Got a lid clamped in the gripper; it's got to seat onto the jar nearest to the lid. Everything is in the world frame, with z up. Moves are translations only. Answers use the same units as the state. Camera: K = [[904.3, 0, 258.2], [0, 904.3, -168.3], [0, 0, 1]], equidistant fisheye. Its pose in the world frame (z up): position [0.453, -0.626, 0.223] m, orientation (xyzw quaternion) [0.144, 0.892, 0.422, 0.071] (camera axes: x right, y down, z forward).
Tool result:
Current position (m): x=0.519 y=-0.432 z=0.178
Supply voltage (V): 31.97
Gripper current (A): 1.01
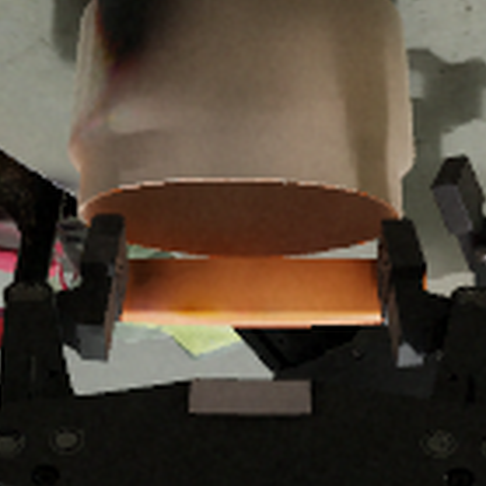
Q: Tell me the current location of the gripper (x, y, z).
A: x=0.519 y=-0.432 z=0.178
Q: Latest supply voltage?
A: 31.97 V
